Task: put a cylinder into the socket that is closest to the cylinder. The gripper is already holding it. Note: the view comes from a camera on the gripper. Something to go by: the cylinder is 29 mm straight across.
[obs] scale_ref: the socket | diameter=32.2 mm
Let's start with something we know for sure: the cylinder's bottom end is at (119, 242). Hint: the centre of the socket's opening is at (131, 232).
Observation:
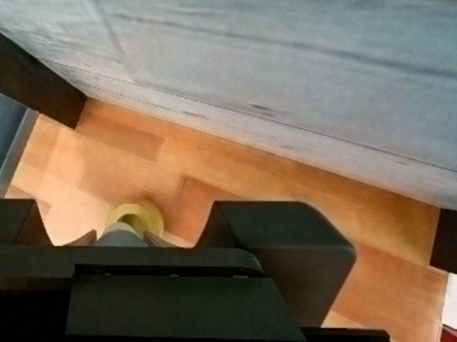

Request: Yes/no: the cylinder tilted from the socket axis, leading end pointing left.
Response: Yes
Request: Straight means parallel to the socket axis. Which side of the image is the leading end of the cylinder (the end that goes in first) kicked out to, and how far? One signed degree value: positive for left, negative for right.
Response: 14.7°
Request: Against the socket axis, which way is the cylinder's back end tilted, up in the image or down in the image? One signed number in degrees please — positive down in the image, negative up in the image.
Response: -9.2
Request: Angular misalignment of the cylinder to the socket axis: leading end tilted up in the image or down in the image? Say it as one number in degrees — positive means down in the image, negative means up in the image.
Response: 9.2
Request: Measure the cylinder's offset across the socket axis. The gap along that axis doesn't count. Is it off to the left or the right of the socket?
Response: left
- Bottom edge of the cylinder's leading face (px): (119, 263)
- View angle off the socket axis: 17.8°
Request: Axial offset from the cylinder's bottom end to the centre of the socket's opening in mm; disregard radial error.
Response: Hard to tell at this size: probably 27 to 53 mm. A closer look would help.
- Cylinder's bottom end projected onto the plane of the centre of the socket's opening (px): (127, 232)
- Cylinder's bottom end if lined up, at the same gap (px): (123, 242)
